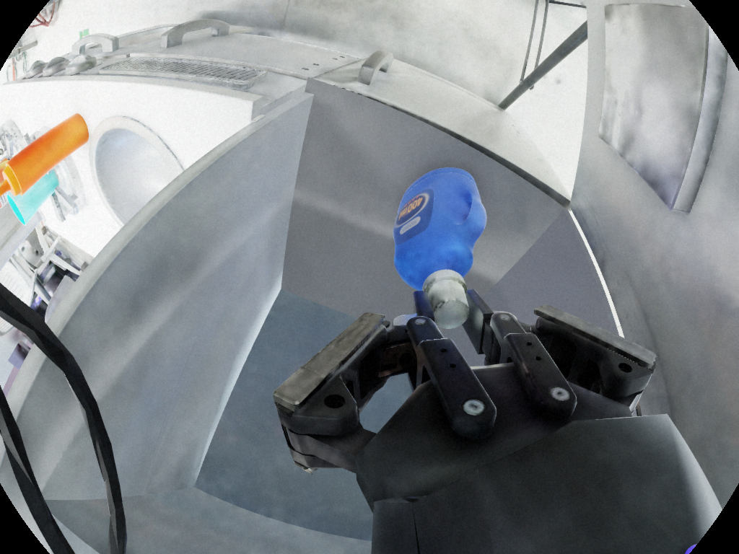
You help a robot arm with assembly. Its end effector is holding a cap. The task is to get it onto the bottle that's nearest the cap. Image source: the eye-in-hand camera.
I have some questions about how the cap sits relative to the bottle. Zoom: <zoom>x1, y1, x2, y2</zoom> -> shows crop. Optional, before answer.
<zoom>400, 260, 500, 360</zoom>
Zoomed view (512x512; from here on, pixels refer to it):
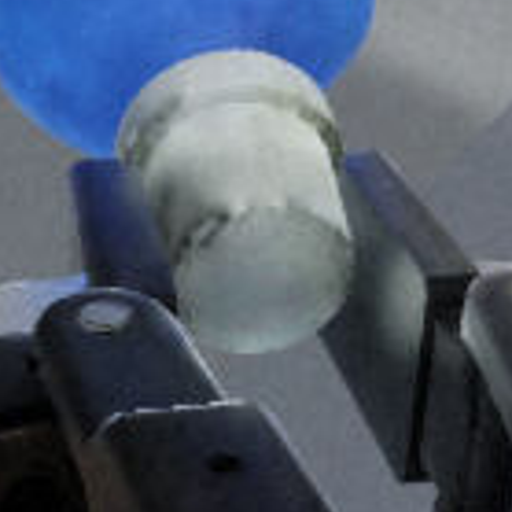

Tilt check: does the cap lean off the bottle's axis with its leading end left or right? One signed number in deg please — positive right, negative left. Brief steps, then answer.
Leading end at (224, 145)
20 mm back along its center line: (254, 253)
If it were straight, that would be at (216, 288)
The difference has a component of 34.6 px right
At about 9.57 px/mm, that's 34.6 / 9.57 = 3.6 mm
Its rear end leans asin(3.6 / 20) = 10° that way, so its leading end points left
Answer: -10

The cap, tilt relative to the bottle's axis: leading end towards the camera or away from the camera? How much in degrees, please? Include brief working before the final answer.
If it were straight, the cap would be seen about 49° from end-on
It's seen about 35° from end-on
Its rear end leans 49 - 35 = 14° towards the camera, so its leading end points away from the camera
Answer: Away, 14°

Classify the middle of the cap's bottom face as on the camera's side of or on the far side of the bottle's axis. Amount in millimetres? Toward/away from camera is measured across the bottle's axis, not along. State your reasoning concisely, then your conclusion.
Leading end at (224, 145), bottle at (177, 117)
Gap along the axis ≈ 7.6 mm
Pushed straight on, it lands at (226, 96)
Its miss has a component of 23.6 px towards the camera
Scale that way ≈ 5.79 px/mm
Offset = 23.6 / 5.79 = 4.1 mm
Answer: Camera's side, 4.1 mm
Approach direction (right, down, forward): [0.20, -0.72, 0.66]
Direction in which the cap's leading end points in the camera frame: [0.05, -0.52, 0.85]
